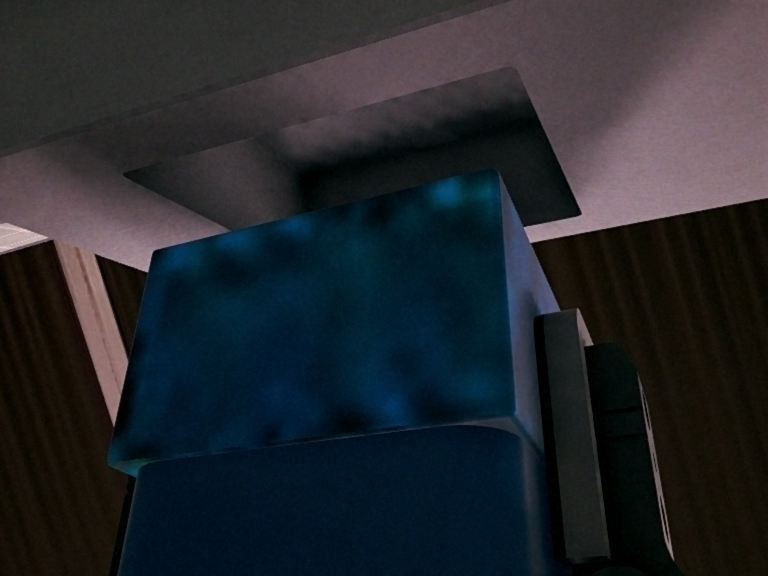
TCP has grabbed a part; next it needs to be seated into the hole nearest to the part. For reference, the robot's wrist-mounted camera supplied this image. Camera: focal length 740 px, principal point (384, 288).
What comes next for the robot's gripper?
Tilt the part's rear end 5° right and 16° farther from the camera, pivoting on its leading end. Shift the part 0.11 cm right and 1.37 cm closer to the camera. Then push it straight in.
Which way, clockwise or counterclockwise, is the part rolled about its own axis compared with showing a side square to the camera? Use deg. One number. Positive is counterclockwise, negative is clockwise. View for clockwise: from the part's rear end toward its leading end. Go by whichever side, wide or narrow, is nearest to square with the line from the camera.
24
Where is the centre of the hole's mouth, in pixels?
(381, 197)
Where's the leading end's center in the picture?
(383, 301)
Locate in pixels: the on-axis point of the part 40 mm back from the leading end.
(377, 509)
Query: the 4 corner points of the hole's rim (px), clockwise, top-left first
(118, 174), (514, 64), (583, 215), (308, 269)
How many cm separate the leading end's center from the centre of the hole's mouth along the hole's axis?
1.62 cm
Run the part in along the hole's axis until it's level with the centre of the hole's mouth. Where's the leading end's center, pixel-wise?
(377, 223)
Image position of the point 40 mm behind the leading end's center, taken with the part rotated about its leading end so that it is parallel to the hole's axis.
(399, 516)
